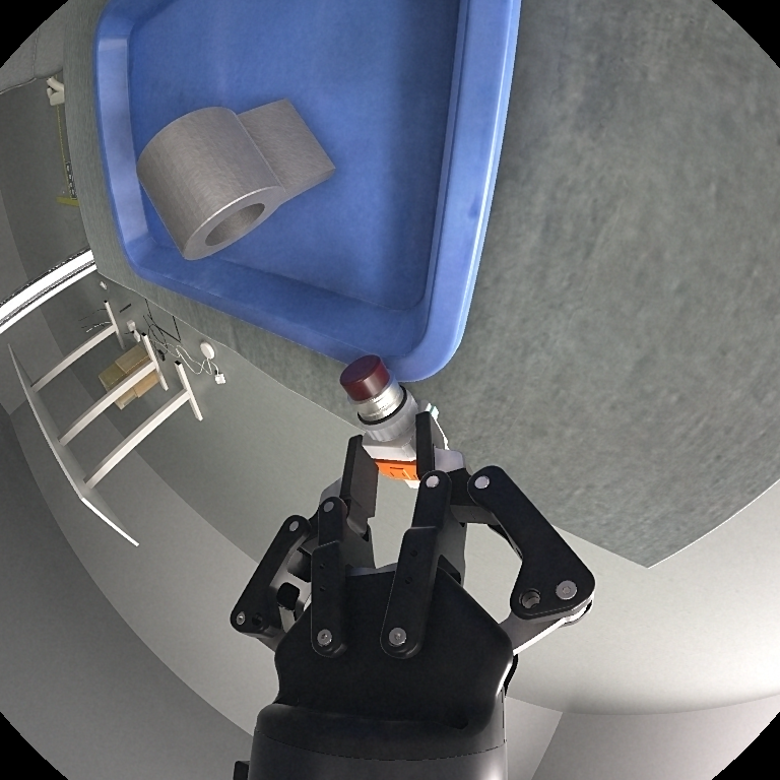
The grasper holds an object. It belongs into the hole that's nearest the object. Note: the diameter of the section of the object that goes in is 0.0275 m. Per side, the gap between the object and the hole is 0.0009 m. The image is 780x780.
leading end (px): (358,368)
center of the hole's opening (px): (235,224)
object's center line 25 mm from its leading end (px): (384,408)
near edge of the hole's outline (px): (228,216)
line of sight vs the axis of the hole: 73.2 deg
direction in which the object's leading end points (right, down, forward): [-0.46, -0.73, -0.51]

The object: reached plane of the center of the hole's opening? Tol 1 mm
no
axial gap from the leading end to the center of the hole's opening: 81.9 mm
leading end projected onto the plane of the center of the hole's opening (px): (257,211)
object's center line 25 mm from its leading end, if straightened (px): (387,411)

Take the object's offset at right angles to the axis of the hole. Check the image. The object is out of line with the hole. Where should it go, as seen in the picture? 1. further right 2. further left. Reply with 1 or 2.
2

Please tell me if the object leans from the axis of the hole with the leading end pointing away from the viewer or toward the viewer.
toward

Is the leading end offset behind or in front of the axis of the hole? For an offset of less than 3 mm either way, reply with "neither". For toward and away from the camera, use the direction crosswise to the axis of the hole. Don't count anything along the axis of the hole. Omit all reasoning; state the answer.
neither
